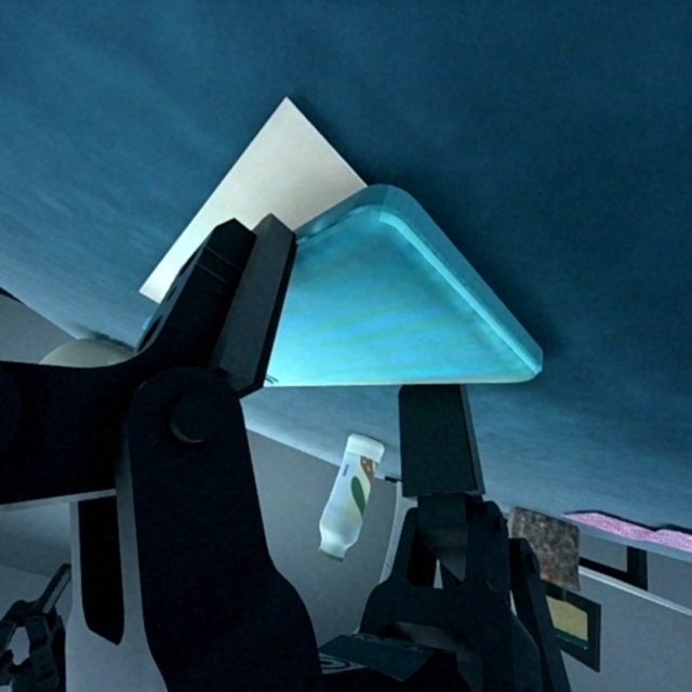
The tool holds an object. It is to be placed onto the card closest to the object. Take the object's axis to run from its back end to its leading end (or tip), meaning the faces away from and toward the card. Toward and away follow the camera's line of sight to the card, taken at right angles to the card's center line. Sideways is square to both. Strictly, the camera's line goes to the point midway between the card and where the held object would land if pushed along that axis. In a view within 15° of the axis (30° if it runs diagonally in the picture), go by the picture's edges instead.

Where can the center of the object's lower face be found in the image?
[283, 332]

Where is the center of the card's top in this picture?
[286, 322]

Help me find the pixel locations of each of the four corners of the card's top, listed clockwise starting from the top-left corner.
[267, 56], [535, 373], [290, 379], [137, 291]

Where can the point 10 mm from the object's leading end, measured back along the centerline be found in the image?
[274, 355]

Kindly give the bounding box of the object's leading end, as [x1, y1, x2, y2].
[148, 182, 533, 375]

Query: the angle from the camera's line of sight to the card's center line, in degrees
68

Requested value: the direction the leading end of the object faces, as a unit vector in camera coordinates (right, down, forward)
[0.28, -0.88, 0.38]

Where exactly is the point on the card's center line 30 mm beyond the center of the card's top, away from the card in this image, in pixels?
[251, 393]

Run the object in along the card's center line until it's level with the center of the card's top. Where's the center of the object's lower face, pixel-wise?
[288, 323]

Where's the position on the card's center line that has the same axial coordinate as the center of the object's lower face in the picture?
[282, 331]

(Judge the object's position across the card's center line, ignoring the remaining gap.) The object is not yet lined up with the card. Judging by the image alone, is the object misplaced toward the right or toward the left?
Toward the right

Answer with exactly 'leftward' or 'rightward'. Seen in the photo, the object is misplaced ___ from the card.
rightward

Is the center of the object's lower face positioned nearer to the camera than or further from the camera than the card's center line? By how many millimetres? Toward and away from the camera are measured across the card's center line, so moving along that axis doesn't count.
0 mm

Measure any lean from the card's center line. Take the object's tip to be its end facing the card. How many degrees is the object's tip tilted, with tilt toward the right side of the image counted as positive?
-3°

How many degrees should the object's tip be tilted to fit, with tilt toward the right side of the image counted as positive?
3°

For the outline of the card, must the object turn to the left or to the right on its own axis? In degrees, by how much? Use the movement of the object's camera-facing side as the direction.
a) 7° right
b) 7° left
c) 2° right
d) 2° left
d

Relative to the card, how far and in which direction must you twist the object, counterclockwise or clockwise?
Twist it 2° counterclockwise.

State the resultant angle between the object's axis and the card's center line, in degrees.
3
